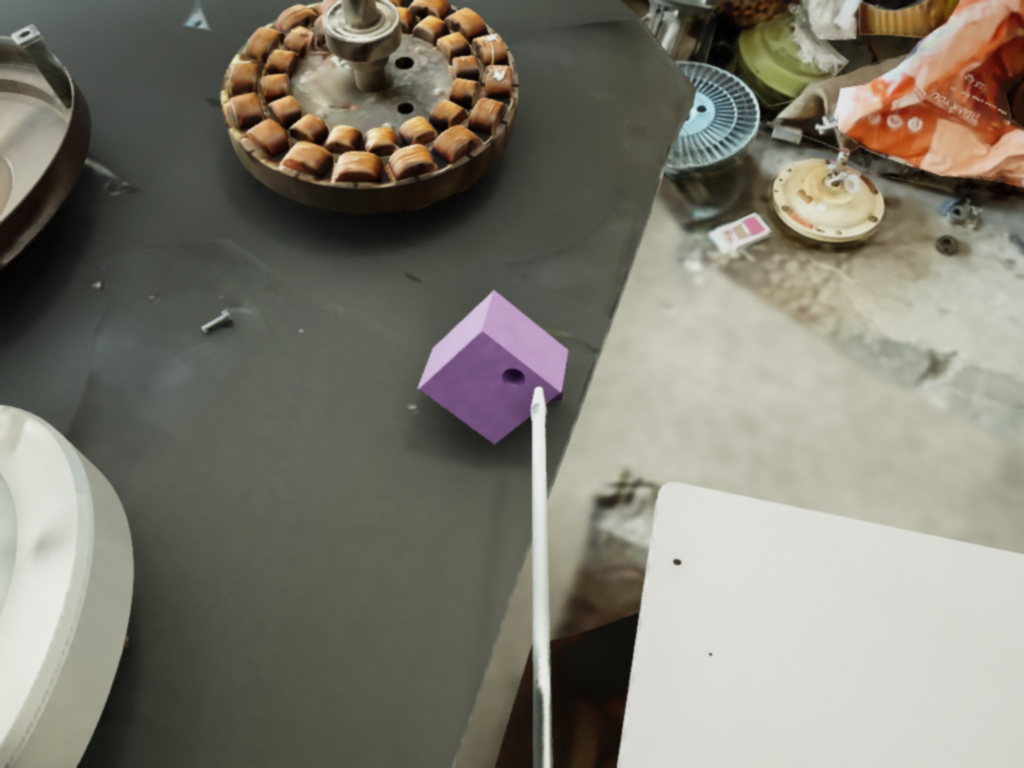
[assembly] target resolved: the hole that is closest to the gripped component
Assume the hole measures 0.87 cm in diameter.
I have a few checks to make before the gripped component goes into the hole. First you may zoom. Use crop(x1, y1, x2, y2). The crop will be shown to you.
crop(490, 340, 610, 460)
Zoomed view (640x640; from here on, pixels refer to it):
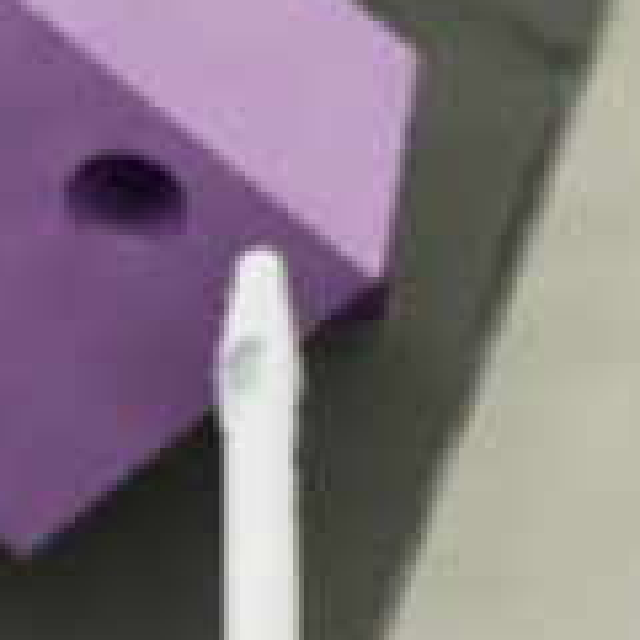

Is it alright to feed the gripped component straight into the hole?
No. Tilt the gripped component's back end 7° left, pivoting on its leading end. Move the gripped component 10.0 mm left and 4.1 mm away from the camera. Then slide it straight in.
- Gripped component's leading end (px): (260, 266)
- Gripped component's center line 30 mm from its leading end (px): (264, 564)
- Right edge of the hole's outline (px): (186, 215)
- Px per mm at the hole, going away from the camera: 11.2
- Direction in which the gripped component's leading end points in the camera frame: [0.02, -0.61, 0.79]
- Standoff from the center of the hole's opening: 8.8 mm
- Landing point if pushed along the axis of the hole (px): (275, 187)
